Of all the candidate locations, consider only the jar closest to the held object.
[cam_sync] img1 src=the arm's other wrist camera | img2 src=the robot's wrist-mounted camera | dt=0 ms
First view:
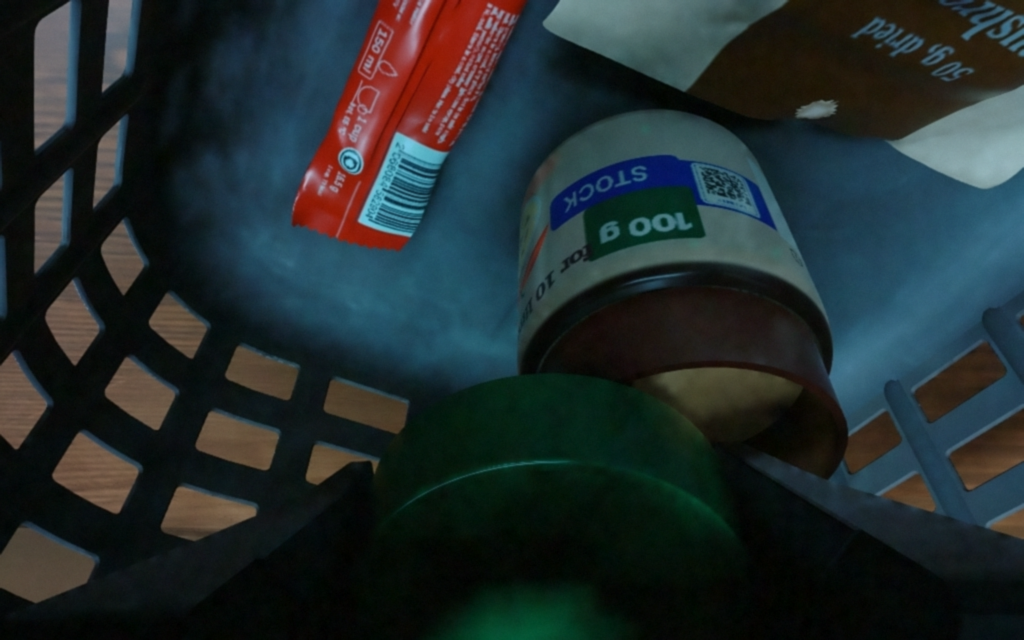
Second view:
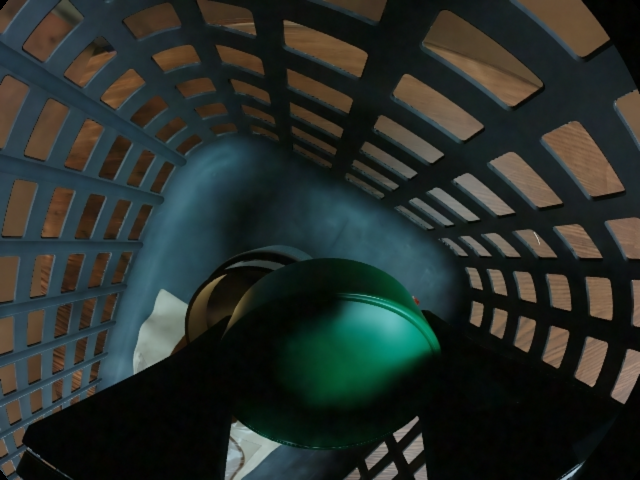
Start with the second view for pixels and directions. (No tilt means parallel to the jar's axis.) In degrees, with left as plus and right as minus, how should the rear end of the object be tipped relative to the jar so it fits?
+3°
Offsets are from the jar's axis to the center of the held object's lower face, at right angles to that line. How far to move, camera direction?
9 mm away from the camera.
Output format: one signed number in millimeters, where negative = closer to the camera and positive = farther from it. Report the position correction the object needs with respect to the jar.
9
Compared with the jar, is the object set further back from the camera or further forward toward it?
Further forward
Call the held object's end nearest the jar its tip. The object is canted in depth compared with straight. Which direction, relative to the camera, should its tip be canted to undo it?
Away from the camera
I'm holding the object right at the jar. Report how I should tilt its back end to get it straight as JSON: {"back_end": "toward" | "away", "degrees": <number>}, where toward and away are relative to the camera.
{"back_end": "toward", "degrees": 13}
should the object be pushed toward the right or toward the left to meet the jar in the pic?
toward the left
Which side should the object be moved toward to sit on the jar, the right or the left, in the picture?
left
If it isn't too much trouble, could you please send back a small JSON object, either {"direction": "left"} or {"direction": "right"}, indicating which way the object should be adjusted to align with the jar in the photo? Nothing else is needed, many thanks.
{"direction": "left"}
